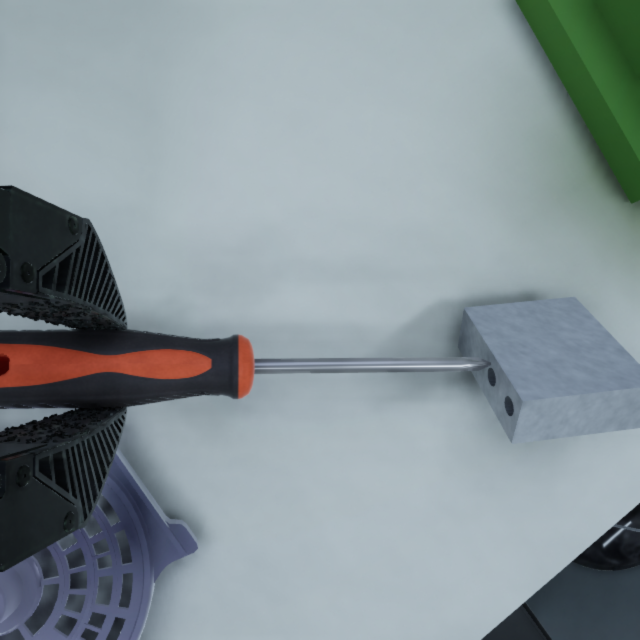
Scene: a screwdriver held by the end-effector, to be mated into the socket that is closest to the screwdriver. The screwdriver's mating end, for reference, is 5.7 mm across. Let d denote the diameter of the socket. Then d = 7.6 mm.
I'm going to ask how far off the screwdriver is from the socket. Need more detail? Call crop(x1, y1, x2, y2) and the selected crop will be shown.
crop(400, 300, 520, 420)
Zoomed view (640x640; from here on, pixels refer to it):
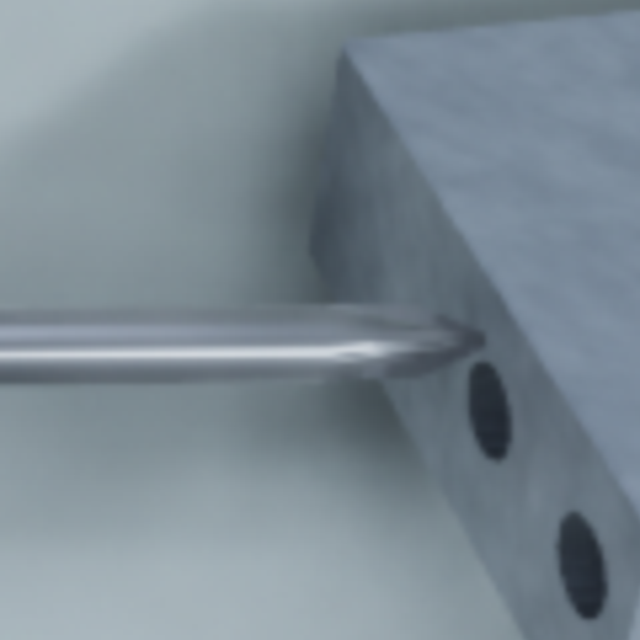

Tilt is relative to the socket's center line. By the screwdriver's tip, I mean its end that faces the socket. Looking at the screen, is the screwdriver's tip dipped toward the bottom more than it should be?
Yes

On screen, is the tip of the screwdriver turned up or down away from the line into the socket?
down

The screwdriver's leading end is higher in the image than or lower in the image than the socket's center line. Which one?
Higher

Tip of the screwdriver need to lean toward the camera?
Yes

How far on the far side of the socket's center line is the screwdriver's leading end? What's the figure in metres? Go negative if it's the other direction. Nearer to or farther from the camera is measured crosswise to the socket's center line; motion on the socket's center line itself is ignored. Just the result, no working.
-0.002

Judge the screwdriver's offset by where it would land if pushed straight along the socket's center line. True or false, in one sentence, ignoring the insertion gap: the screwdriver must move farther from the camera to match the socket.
True, it must move farther from the camera.

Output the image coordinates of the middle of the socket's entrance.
(488, 411)

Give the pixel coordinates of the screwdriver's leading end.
(481, 340)

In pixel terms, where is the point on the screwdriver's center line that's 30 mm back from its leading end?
(90, 344)

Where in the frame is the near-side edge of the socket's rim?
(509, 409)

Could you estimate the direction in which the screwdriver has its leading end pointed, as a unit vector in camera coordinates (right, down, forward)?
[0.99, 0.00, 0.16]

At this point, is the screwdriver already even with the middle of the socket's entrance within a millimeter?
Yes

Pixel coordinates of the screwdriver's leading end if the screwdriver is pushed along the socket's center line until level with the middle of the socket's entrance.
(490, 339)

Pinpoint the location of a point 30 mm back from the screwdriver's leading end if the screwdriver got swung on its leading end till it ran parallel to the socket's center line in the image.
(84, 384)
